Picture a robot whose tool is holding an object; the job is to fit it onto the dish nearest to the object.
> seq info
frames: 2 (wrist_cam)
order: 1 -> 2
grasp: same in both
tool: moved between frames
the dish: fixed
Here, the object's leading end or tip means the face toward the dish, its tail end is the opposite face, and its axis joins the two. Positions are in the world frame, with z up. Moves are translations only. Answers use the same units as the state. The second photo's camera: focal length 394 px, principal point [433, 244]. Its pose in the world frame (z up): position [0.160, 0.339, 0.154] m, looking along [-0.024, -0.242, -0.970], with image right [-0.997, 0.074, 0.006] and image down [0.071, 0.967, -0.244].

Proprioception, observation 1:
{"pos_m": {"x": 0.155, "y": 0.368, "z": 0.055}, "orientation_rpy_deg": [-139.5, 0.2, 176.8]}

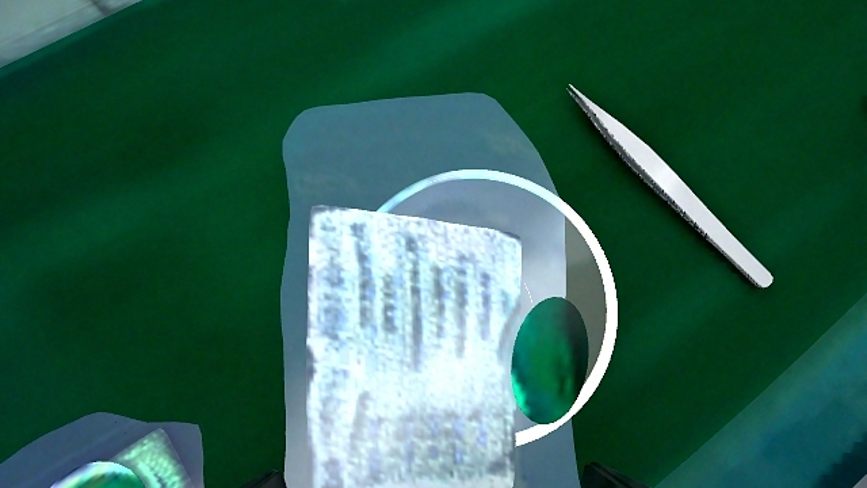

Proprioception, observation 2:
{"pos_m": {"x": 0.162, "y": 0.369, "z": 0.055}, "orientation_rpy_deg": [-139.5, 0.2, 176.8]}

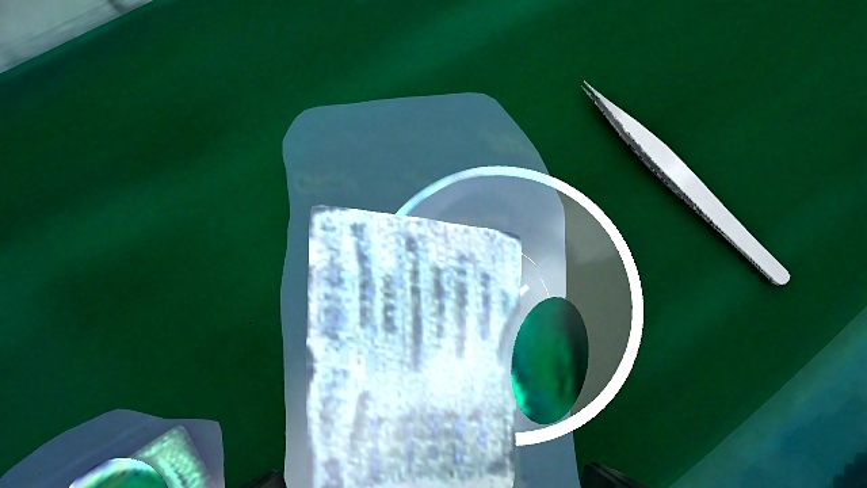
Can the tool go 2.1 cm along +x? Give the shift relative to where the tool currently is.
{"x": 0.021, "y": 0.000, "z": 0.000}

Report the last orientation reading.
[-139.5, 0.2, 176.8]
